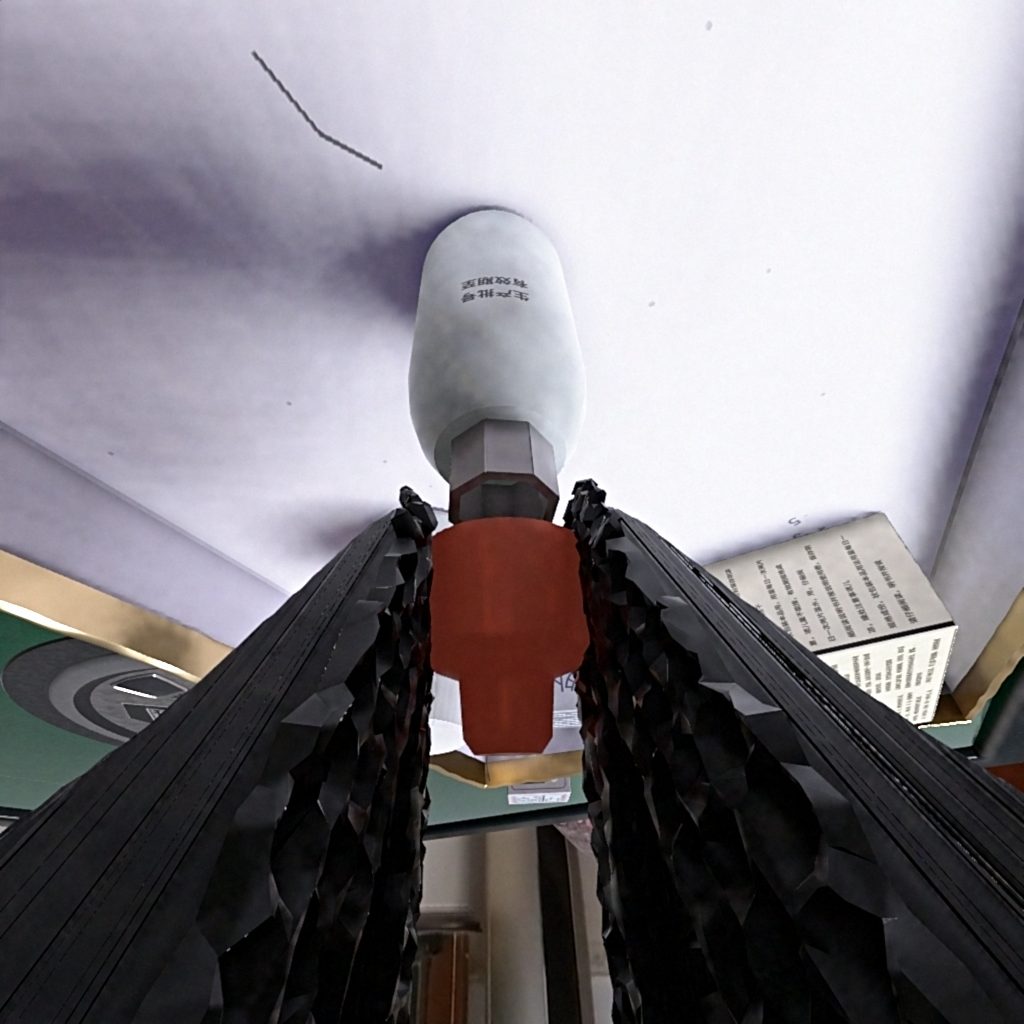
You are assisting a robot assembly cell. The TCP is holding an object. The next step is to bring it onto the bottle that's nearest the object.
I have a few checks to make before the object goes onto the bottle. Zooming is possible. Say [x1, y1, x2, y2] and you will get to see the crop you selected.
[290, 380, 750, 840]
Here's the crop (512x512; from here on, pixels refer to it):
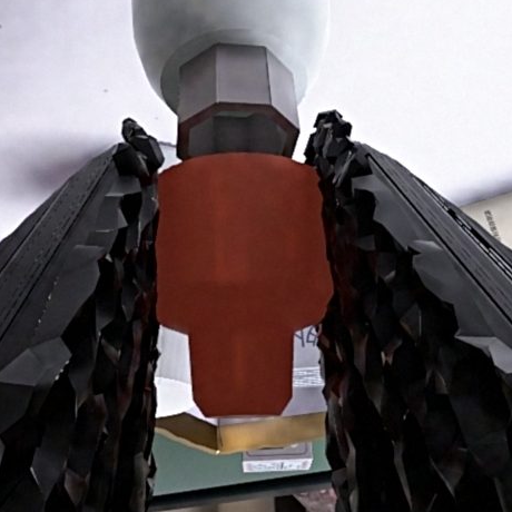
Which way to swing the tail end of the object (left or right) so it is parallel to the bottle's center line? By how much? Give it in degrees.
1° right
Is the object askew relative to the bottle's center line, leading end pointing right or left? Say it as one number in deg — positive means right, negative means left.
1
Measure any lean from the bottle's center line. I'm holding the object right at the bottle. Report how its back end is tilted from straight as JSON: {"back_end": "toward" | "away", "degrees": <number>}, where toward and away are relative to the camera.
{"back_end": "away", "degrees": 11}
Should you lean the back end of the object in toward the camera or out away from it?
toward
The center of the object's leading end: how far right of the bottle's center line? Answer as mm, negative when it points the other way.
0.0
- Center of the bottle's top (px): [236, 144]
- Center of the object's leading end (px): [238, 193]
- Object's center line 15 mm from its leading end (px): [241, 343]
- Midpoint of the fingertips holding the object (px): [239, 178]
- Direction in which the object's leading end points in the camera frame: [-0.03, -0.88, 0.47]
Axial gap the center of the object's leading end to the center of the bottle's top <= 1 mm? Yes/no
No
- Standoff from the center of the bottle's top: 6.5 mm
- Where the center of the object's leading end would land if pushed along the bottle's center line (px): [236, 145]
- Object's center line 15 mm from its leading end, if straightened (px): [242, 334]
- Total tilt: 11°
